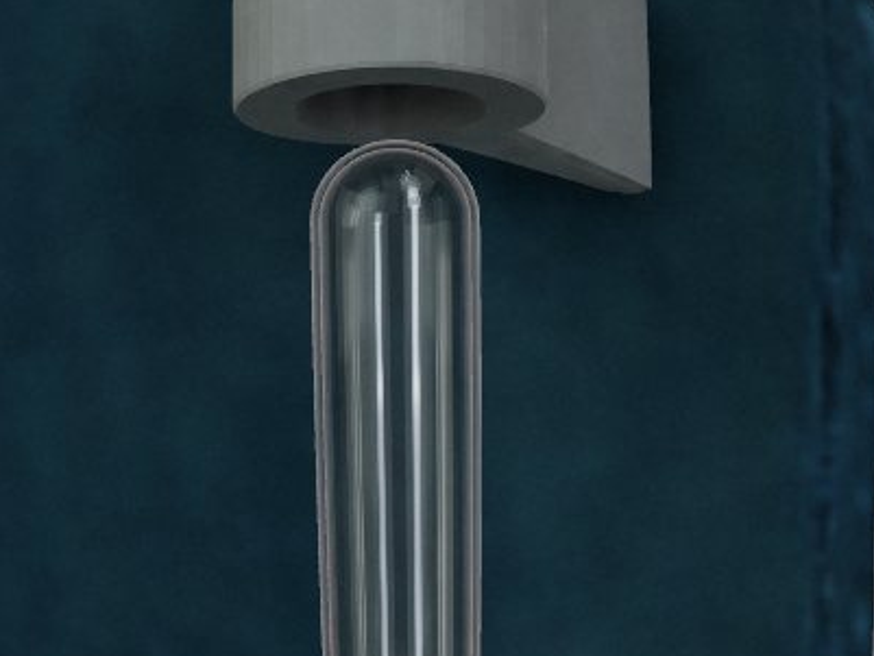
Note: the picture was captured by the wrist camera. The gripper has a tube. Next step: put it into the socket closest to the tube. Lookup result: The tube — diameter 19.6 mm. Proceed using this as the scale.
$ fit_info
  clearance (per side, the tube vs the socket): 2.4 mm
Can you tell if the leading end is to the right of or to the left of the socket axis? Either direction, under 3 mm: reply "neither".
neither
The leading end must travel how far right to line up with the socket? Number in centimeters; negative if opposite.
-0.04
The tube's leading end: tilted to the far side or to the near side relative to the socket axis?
Near side
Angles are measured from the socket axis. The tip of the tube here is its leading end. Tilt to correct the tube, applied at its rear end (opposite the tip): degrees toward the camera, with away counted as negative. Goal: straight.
3°
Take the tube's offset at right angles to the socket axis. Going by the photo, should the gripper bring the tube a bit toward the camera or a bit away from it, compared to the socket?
A bit away from the camera, 8.0 mm.
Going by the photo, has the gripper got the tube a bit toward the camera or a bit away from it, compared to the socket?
A bit toward the camera, 8.0 mm.
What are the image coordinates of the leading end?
(394, 141)
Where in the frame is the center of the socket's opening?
(390, 110)
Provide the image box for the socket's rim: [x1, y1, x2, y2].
[291, 83, 488, 133]
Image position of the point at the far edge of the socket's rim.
(390, 133)
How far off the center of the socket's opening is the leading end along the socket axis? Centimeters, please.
0.61 cm
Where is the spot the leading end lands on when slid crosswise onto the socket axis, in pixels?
(390, 156)
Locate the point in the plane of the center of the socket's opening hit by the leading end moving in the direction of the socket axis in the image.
(393, 93)
